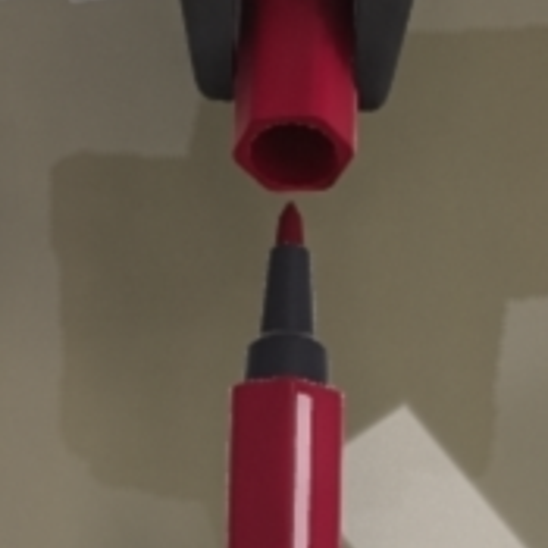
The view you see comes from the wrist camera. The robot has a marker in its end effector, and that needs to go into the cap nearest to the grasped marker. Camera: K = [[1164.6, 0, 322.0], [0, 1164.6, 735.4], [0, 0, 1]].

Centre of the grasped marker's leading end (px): (290, 201)
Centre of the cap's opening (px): (293, 156)
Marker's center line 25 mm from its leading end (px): (284, 480)
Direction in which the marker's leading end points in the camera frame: [0.02, -1.00, 0.03]
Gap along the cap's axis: 7.7 mm
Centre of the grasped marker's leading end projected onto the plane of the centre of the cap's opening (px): (294, 126)
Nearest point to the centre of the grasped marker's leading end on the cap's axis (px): (290, 229)
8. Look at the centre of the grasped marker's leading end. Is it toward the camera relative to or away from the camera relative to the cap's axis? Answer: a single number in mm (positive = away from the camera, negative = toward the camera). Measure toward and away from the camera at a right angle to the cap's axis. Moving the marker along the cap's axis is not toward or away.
-3.9
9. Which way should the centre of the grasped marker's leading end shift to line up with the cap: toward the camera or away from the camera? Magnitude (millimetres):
Away, 3.9 mm
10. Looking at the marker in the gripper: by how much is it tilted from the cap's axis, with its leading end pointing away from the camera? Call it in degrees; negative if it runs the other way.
-10.9
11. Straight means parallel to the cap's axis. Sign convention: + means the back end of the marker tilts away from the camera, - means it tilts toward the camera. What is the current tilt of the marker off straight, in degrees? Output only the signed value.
+10.9
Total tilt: 11.0 deg
